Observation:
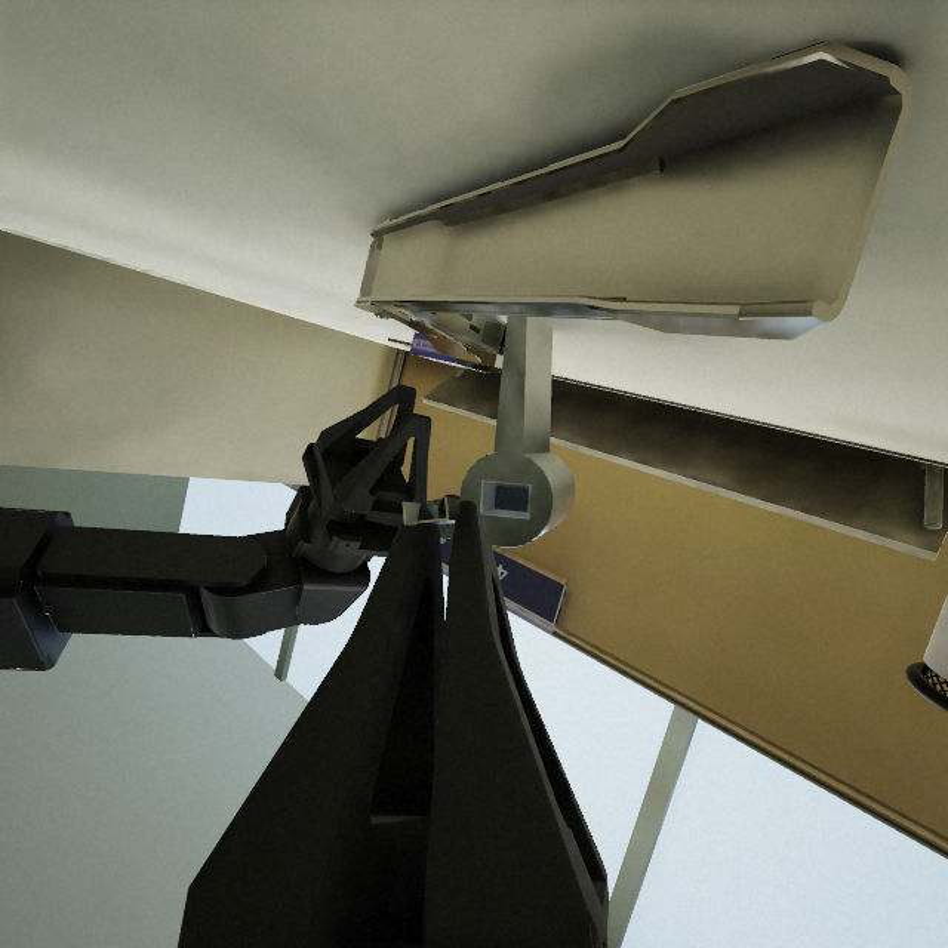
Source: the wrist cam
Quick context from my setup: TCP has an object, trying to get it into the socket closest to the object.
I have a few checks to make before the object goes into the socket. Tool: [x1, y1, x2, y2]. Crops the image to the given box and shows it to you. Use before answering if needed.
[360, 420, 560, 620]
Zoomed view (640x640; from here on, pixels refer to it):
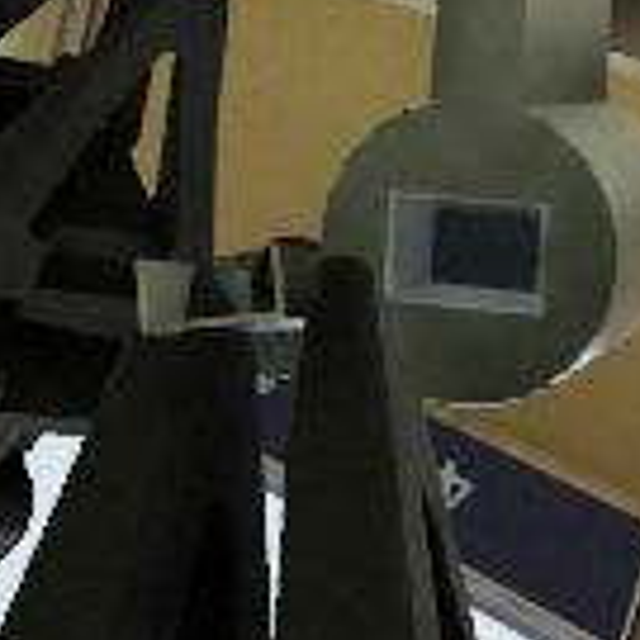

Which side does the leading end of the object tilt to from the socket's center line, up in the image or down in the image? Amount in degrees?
Down, 5°

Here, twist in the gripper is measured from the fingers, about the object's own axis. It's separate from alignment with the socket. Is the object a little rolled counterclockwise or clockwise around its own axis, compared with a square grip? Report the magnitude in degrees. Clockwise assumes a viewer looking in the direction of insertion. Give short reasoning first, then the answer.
Across its leading end, its midline runs from [301, 265] to [307, 327]
Square in the fingers, that would run from [302, 265] to [306, 327]
So it's rolled about 1° counterclockwise
So: Counterclockwise, 1°

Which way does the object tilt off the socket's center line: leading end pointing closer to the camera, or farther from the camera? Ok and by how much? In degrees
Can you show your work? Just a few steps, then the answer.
If it were straight, the object would be seen about 22° from end-on
It's seen about 13° from end-on
Its tail end leans 22 - 13 = 9° closer to the camera, so its leading end points farther from the camera
So: Farther, 9°

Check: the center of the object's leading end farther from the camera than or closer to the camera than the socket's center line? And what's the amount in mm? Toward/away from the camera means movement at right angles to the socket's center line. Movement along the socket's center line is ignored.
Farther, 1.7 mm

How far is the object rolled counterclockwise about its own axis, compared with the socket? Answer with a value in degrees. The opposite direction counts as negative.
11

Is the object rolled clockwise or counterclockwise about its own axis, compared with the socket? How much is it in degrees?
Counterclockwise, 11°

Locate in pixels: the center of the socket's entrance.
[465, 252]

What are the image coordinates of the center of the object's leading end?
[304, 296]

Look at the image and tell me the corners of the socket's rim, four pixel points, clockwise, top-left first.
[396, 195], [542, 208], [535, 310], [390, 295]

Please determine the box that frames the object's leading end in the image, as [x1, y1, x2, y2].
[241, 258, 367, 333]

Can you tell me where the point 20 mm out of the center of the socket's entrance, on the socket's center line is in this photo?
[395, 274]

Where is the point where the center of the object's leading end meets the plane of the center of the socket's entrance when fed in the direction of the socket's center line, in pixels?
[446, 253]
